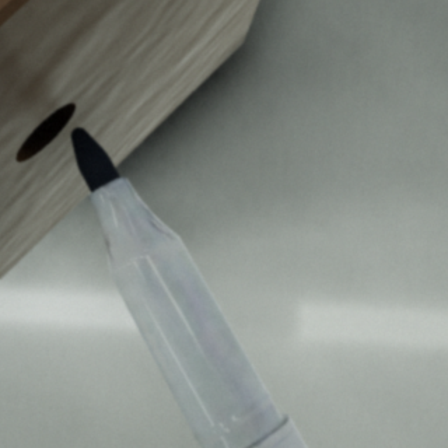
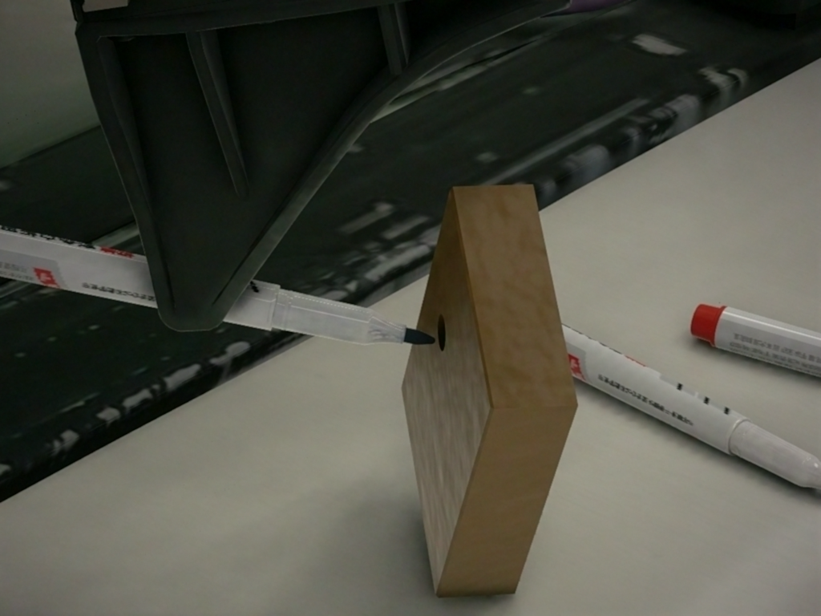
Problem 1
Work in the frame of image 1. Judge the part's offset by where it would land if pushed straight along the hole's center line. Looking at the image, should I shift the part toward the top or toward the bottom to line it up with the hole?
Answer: Shift it toward the bottom of the image.
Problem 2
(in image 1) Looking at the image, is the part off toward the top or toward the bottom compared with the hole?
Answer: It's off toward the top of the image.
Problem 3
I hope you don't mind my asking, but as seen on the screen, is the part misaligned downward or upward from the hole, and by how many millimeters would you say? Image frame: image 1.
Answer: Upward, 2.4 mm
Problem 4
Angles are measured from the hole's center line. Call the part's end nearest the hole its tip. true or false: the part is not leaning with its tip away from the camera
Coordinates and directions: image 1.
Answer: false
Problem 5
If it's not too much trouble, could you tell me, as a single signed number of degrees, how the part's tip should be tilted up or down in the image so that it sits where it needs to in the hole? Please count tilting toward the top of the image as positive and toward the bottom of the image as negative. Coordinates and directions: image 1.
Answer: -16.7°
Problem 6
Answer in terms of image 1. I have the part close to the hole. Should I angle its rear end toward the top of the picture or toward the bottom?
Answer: Top
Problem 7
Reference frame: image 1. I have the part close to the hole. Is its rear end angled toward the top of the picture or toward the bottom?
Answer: Bottom
